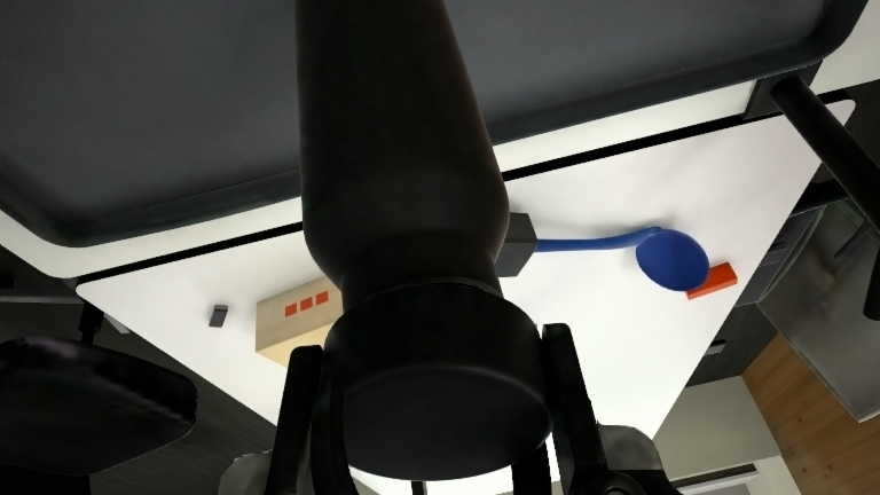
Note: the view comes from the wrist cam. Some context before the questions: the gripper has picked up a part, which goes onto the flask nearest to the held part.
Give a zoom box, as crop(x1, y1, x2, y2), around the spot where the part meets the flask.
crop(180, 25, 650, 495)
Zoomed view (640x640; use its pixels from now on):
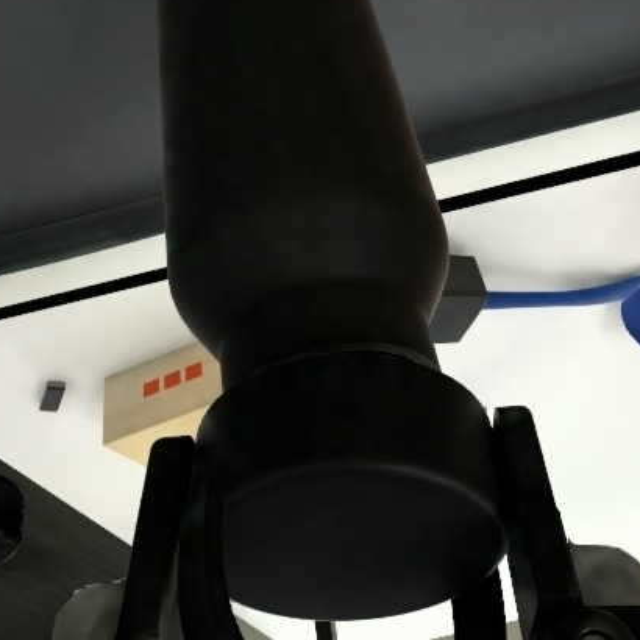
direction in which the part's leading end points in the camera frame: [-0.04, -0.70, 0.71]
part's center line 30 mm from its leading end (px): (350, 592)
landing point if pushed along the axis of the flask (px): (331, 372)
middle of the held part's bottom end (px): (344, 448)
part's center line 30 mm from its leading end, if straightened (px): (371, 599)
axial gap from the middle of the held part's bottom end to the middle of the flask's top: 1.80 cm
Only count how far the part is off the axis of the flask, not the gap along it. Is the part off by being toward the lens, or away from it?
Toward the lens, 15.1 mm.
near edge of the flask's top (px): (325, 346)
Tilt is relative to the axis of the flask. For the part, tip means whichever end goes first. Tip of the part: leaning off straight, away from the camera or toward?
Away
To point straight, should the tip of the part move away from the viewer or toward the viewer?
toward
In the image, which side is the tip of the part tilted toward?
Right
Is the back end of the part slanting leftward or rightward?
It slants leftward.
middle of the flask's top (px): (335, 404)
